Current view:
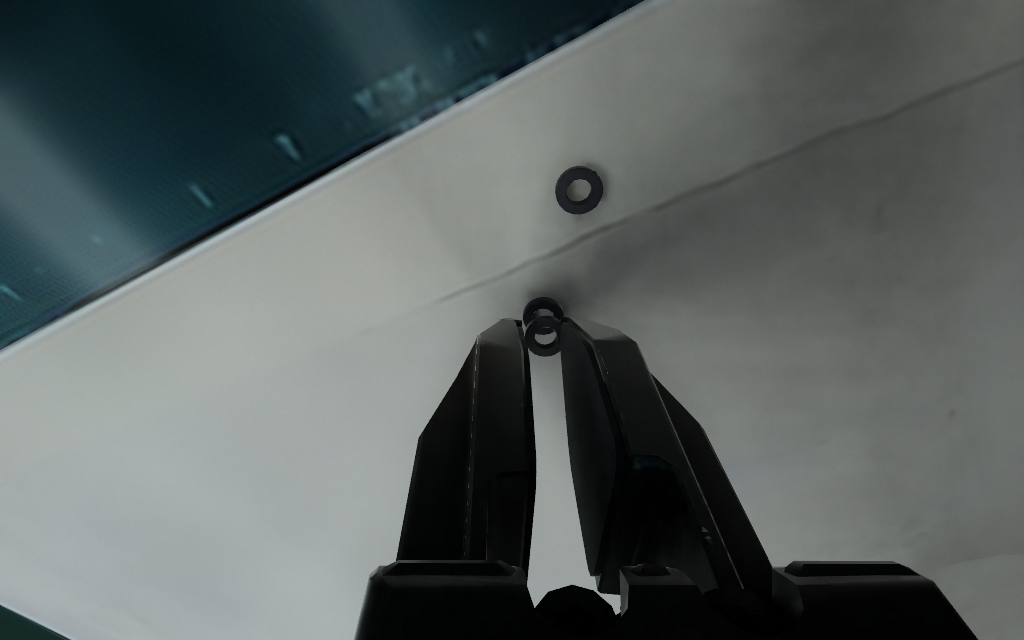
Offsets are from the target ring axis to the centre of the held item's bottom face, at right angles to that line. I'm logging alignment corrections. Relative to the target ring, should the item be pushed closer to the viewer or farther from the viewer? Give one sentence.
It should be pushed closer to the viewer.
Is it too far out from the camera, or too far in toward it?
Too far out from the camera, 2 mm.
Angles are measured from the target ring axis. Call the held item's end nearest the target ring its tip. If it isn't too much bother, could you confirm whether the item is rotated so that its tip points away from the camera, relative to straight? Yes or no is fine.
Yes
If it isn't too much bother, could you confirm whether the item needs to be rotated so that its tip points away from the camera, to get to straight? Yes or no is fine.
No
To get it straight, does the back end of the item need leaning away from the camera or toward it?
Away from the camera
